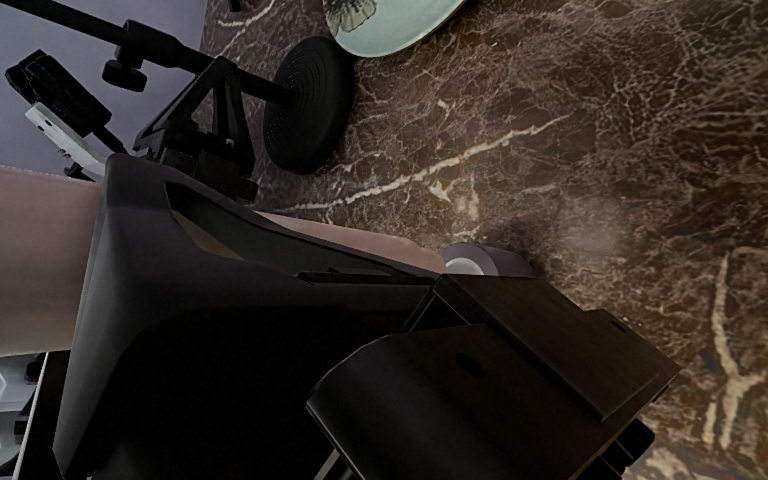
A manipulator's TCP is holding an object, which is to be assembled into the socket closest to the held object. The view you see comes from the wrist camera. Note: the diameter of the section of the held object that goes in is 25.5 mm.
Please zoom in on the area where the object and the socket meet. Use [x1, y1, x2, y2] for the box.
[370, 200, 550, 380]
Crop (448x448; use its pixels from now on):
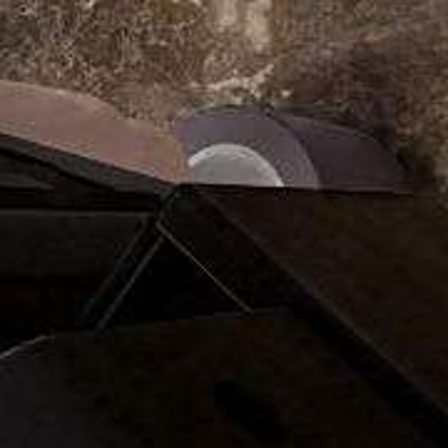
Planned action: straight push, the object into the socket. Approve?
Not yet. Swing the object's tail end 3° up in the image and 13° farther from the camera, pivoting on its leading end. Shift the object 4.3 mm down in the image and 6.2 mm farther from the camera. Then push it straight in.
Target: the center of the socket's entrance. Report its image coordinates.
(221, 227)
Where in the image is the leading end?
(132, 193)
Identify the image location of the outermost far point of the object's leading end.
(72, 187)
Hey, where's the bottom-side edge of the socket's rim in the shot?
(214, 301)
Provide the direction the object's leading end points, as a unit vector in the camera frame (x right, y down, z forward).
[0.57, 0.08, 0.81]
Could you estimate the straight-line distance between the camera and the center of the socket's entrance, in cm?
24.5 cm
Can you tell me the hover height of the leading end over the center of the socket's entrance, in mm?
32.5 mm
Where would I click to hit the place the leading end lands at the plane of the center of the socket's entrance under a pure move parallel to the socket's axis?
(249, 207)
